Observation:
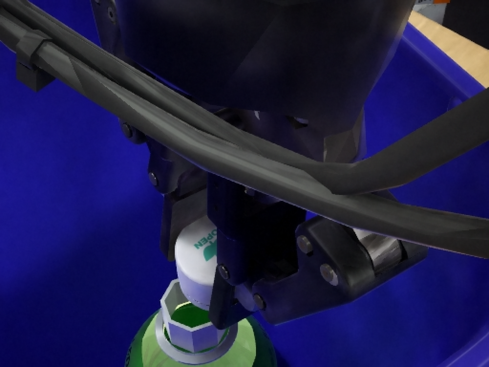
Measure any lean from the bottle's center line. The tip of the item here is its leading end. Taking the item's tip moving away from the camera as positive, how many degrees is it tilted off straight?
3°
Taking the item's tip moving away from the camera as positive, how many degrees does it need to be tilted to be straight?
-3°
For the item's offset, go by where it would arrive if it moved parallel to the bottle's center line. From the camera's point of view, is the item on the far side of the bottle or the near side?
The far side
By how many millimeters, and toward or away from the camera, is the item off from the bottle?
7 mm away from the camera.
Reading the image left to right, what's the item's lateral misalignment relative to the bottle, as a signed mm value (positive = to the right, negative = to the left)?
+10 mm
